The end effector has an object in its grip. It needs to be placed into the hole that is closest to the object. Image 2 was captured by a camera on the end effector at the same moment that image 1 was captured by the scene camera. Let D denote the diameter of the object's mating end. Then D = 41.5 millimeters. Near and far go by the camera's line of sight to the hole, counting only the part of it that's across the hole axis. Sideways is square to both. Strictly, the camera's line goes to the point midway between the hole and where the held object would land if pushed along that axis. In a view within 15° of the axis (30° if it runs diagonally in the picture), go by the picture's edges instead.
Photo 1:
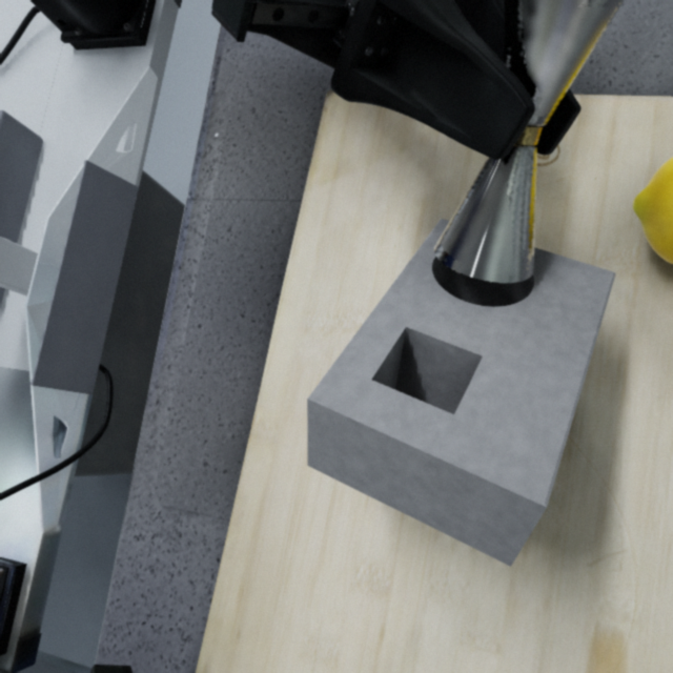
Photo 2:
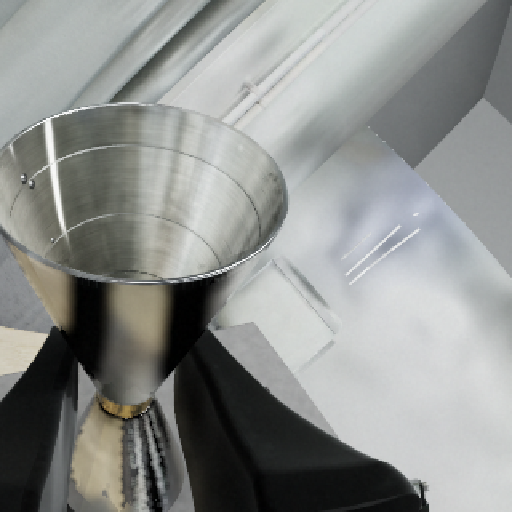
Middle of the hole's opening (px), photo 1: (482, 272)
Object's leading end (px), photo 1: (483, 259)
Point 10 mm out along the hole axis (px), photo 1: (488, 253)
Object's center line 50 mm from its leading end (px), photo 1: (519, 136)
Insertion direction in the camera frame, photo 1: [-0.03, 0.71, 0.71]
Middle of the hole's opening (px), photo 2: (118, 472)
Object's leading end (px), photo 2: (120, 468)
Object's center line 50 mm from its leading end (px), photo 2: (125, 390)
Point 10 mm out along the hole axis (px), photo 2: (125, 458)
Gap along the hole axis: 5.8 mm
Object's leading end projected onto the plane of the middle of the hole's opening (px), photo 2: (117, 476)
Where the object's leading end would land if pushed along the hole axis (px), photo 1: (480, 270)
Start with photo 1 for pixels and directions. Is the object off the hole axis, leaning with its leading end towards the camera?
Yes
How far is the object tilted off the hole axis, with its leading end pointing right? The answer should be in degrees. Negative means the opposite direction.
-1
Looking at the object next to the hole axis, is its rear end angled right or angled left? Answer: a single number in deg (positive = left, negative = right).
-1
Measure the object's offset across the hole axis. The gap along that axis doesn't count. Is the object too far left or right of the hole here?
left
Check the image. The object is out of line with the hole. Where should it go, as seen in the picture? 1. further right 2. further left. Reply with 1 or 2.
1
